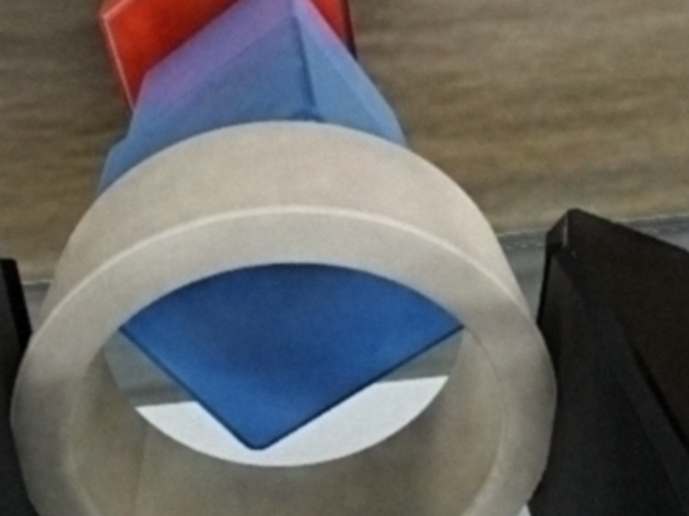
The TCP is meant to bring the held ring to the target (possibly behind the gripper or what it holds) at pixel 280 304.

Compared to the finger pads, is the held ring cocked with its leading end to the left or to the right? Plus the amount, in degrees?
0.0 degrees
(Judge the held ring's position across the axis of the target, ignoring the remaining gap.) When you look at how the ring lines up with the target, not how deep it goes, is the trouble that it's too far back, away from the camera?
No
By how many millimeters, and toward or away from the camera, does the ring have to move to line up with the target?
2.2 mm away from the camera.
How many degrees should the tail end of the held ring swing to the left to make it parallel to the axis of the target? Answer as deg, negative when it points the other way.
-1.1
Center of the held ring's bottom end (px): (285, 330)
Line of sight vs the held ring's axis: 35.9 degrees
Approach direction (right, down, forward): [-0.10, -0.50, 0.86]
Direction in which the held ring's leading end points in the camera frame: [-0.08, -0.50, 0.86]
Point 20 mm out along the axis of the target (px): (290, 447)
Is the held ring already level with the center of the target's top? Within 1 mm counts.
No
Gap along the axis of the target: 7.4 mm
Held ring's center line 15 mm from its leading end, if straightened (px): (294, 447)
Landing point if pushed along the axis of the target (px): (282, 285)
